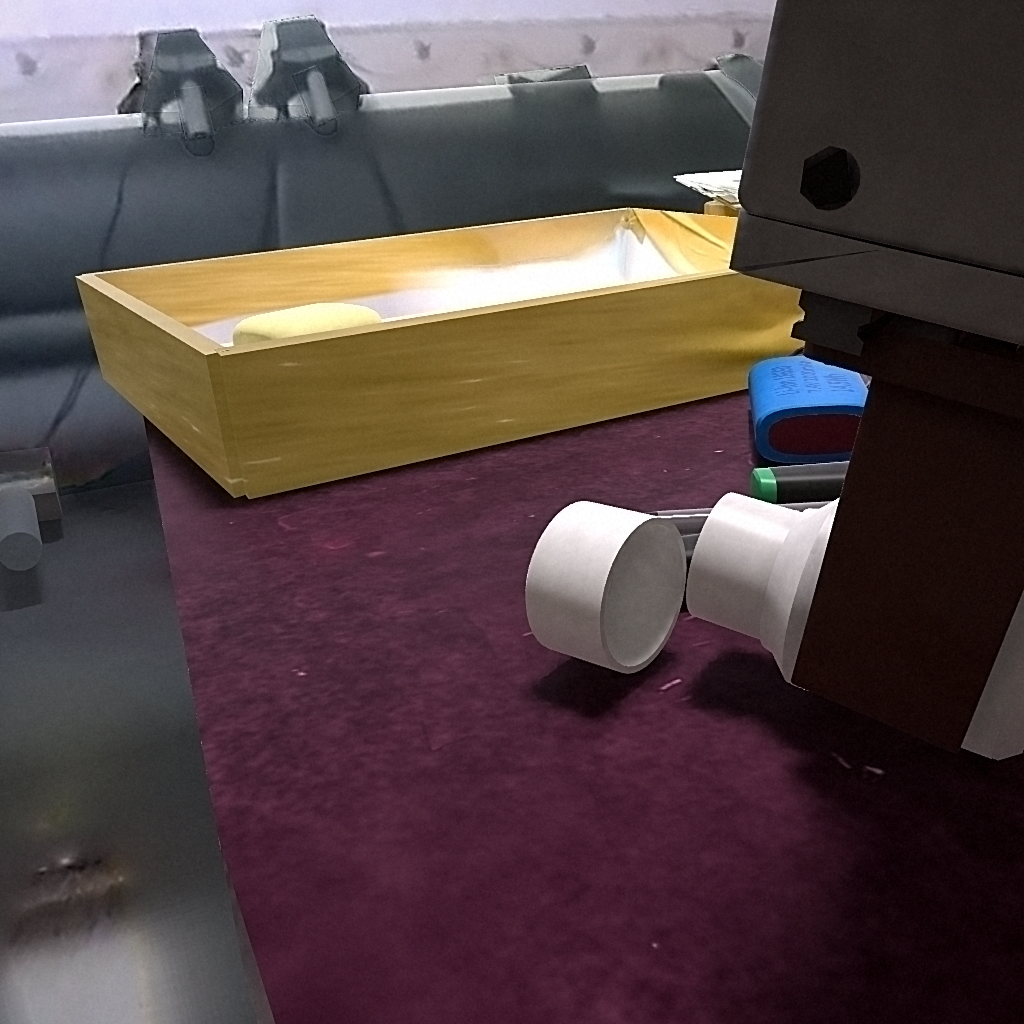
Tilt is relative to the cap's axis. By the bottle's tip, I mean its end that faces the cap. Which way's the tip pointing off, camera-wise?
Toward the camera.
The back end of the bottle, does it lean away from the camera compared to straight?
Yes
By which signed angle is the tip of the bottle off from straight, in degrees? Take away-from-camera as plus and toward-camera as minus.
-9°
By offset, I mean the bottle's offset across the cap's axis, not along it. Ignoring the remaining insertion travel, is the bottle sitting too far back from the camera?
Yes.
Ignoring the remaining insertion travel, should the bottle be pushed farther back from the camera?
No.
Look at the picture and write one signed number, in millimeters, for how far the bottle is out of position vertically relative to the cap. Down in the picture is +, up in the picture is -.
-10.8 mm
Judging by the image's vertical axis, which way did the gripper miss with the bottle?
Up
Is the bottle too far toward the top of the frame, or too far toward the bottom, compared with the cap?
Too far toward the top
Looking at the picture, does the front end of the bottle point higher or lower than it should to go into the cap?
higher
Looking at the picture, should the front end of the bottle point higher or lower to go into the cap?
lower
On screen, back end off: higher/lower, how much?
Lower, 4°
